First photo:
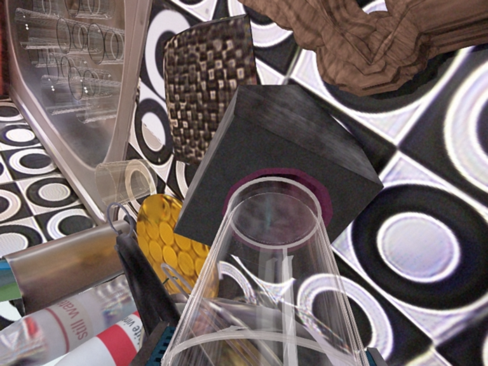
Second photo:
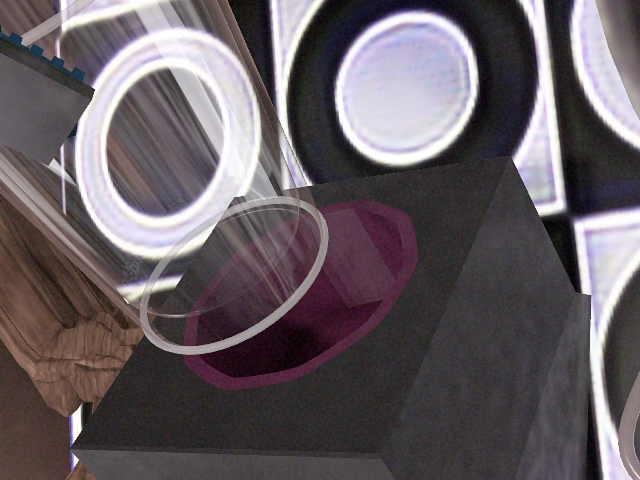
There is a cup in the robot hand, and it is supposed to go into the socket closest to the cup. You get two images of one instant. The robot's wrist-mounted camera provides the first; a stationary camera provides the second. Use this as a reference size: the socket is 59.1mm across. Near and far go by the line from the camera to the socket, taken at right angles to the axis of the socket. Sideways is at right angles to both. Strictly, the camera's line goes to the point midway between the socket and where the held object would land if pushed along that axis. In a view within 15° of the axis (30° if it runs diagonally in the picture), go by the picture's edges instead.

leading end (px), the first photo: (273, 214)
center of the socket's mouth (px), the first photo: (277, 214)
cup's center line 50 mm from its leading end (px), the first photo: (269, 291)
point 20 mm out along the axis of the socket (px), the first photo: (278, 237)
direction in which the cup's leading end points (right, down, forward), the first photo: [0.11, -0.58, 0.81]
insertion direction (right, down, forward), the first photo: [0.04, -0.55, 0.83]
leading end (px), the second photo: (234, 274)
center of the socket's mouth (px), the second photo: (296, 288)
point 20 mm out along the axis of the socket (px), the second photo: (258, 230)
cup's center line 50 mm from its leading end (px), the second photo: (126, 118)
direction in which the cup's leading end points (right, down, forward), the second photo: [0.43, 0.70, 0.58]
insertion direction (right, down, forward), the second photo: [0.45, 0.73, 0.51]
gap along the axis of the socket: 13.2 mm
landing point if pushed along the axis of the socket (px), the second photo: (260, 311)
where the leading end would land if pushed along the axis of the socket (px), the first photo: (272, 200)
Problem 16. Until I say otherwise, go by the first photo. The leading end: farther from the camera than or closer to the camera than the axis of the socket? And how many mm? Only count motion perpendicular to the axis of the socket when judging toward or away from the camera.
closer, 10.7 mm
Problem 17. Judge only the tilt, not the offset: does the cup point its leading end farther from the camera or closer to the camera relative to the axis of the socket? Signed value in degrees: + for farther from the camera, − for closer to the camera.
-1
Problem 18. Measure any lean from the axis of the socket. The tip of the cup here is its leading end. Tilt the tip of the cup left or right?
Left
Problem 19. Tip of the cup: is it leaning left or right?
Right.
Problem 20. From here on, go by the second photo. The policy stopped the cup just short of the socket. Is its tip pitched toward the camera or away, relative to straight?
Its tip is pitched away from the camera.
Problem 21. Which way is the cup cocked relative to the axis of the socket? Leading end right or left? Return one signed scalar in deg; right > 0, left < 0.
0
